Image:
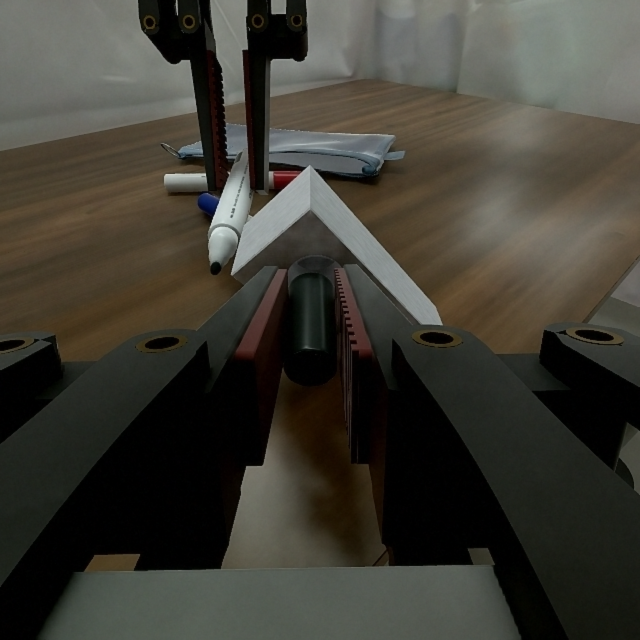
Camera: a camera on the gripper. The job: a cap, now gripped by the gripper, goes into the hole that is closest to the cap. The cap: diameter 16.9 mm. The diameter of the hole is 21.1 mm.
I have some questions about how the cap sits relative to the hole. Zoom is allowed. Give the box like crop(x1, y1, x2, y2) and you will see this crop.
crop(230, 190, 420, 380)
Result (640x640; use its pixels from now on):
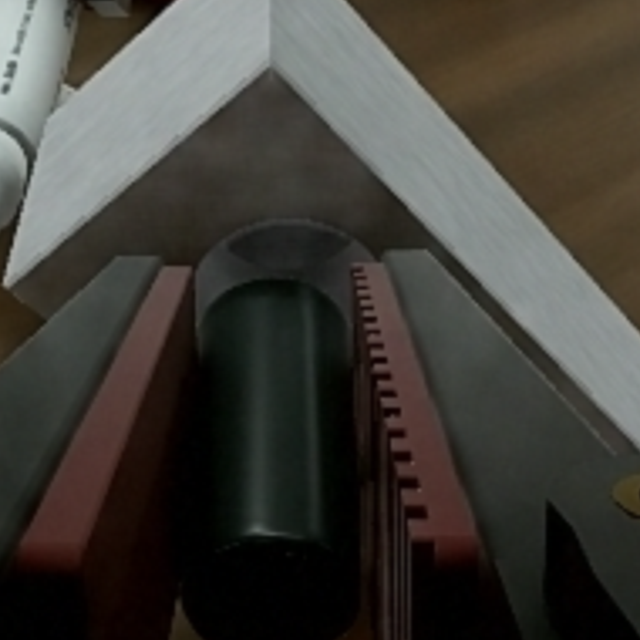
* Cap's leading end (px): [274, 344]
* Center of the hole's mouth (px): [288, 304]
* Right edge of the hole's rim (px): [387, 302]
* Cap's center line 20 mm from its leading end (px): [272, 467]
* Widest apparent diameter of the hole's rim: 198 px
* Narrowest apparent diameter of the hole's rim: 162 px
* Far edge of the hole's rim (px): [289, 382]
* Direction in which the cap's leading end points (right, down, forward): [-0.01, -0.63, 0.78]
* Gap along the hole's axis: 4.0 mm
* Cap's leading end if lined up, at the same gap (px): [289, 326]
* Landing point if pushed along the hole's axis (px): [274, 322]
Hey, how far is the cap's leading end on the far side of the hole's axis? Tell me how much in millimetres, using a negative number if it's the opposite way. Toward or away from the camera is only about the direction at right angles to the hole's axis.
2.3
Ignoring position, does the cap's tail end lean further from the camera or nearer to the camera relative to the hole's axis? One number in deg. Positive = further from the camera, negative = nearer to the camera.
-2.4
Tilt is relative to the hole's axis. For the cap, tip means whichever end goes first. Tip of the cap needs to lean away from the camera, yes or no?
No
